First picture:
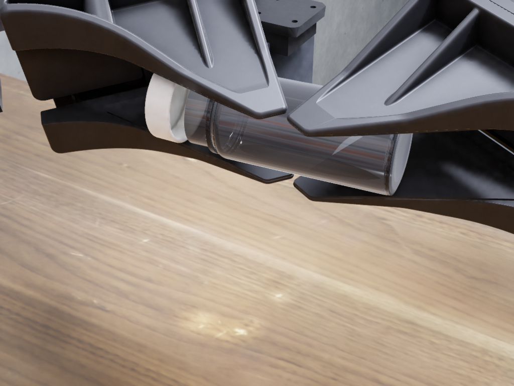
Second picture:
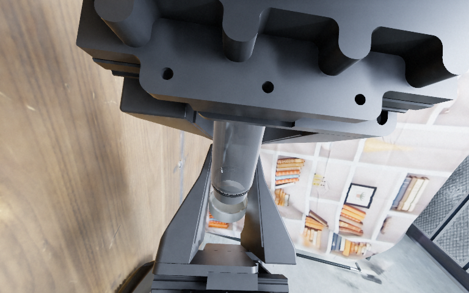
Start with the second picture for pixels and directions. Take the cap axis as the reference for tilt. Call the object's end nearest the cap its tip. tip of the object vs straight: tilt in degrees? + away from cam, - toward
+3°
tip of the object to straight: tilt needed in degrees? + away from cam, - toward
-3°
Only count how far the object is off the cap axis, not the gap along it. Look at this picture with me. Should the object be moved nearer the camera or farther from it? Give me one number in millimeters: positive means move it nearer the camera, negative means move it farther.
+2 mm
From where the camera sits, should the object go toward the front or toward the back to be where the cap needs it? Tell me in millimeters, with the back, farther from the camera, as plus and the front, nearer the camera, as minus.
-2 mm
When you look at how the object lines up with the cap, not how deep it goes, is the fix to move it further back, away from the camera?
No
